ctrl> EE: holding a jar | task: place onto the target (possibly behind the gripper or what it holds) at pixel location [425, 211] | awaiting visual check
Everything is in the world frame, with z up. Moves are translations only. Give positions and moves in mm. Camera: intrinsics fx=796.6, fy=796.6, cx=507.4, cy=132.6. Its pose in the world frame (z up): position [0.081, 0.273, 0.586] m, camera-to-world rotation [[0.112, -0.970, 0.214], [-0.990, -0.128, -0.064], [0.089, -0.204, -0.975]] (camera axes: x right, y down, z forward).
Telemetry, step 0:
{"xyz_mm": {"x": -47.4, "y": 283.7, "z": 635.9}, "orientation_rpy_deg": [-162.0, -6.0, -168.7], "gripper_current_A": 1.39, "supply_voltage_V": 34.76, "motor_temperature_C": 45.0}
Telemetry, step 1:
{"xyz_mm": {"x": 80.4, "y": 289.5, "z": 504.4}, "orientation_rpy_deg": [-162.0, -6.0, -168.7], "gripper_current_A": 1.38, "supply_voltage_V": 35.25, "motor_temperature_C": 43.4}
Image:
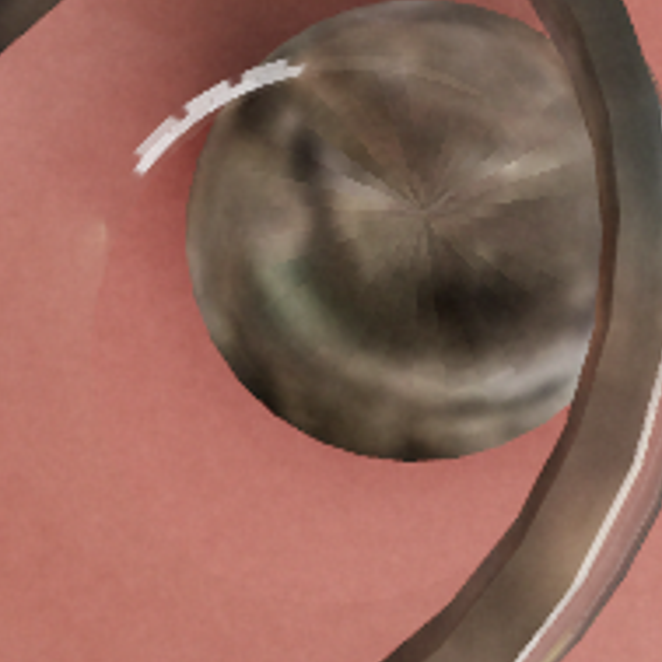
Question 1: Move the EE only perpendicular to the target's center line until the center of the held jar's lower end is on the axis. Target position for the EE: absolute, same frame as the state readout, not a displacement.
{"x": 95.4, "y": 281.5, "z": 504.4}
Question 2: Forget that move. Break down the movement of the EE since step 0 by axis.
{"x": 127.8, "y": 5.8, "z": -131.5}
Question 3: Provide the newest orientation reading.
[-162.0, -6.0, -168.7]
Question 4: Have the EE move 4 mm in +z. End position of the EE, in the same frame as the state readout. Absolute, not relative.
{"x": 80.4, "y": 289.5, "z": 508.4}
